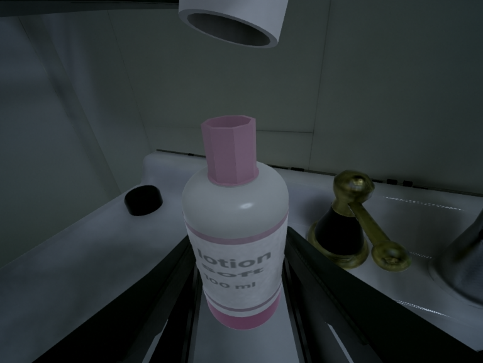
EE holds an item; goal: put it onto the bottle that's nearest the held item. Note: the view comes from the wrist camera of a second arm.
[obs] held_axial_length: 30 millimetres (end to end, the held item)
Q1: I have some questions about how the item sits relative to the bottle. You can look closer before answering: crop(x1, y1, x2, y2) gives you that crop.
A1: crop(110, 0, 340, 230)
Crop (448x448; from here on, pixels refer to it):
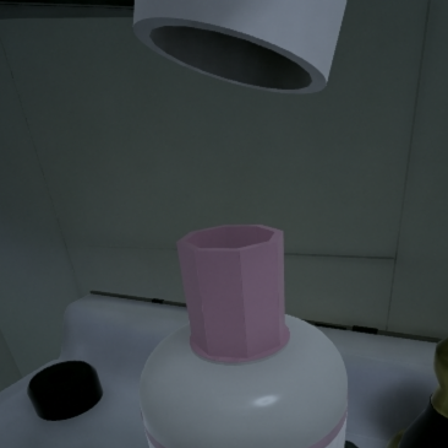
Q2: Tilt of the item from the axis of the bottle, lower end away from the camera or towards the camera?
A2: Towards
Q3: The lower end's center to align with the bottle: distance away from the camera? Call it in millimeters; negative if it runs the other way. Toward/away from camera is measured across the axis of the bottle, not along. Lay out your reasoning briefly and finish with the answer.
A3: Lower end at [233, 62], bottle at [229, 236]
Gap along the axis ≈ 22.9 mm
Pushed straight on, it lands at [246, 248]
Its miss has a component of 13.3 px towards the camera
Scale that way ≈ 1.59 px/mm
Offset = 13.3 / 1.59 = 8.4 mm
=> 8.4
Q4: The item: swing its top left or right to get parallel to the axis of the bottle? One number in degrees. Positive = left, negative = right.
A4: 16
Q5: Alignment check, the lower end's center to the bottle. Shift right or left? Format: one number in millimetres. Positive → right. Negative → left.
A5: -2.6
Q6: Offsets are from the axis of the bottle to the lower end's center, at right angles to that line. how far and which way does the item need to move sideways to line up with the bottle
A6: 2.6 mm left
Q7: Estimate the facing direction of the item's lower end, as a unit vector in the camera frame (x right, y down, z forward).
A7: [-0.21, 0.89, 0.41]
